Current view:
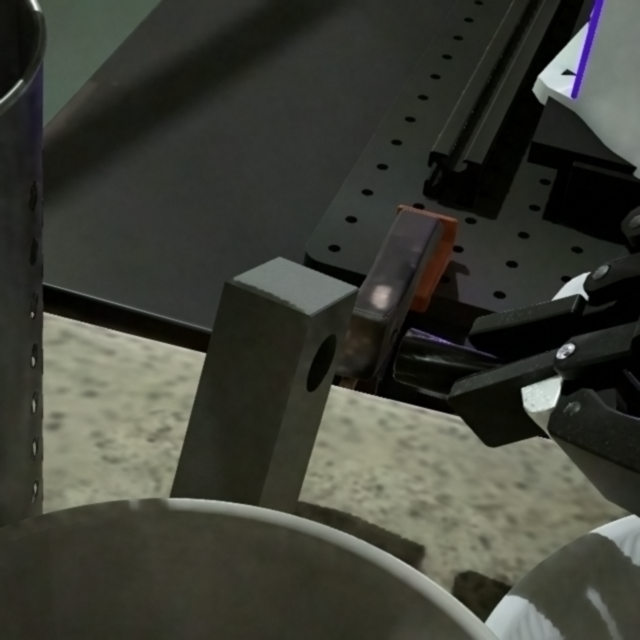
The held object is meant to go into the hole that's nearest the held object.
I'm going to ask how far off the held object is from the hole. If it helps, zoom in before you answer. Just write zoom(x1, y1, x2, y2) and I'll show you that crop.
zoom(280, 250, 500, 470)
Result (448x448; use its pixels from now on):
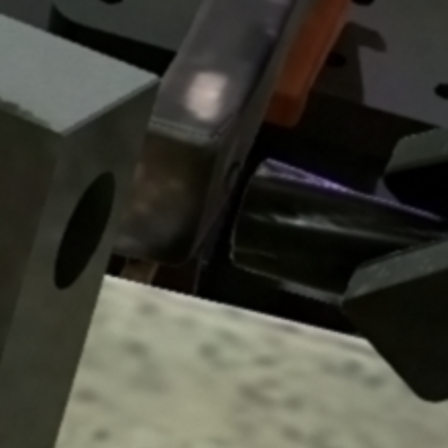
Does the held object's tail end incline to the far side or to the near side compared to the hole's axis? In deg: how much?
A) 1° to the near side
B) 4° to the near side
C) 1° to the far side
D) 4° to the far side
D
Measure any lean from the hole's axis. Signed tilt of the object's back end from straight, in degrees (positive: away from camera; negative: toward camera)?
+4°
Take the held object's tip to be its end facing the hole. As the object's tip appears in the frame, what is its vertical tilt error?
Tip tilted down
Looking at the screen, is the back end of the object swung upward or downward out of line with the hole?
upward
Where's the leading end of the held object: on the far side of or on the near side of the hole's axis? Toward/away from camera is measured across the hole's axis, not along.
Far side
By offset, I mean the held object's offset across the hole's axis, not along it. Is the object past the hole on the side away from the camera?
Yes
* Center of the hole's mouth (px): (85, 230)
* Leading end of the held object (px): (245, 209)
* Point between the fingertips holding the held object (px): (418, 267)
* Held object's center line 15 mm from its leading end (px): (348, 244)
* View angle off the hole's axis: 74°
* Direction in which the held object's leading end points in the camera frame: [-0.92, -0.31, 0.22]
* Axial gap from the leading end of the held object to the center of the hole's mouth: 19.2 mm
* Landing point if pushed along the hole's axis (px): (121, 160)
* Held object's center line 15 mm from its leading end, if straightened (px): (345, 249)
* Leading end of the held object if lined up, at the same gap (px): (209, 281)
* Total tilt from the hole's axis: 5°
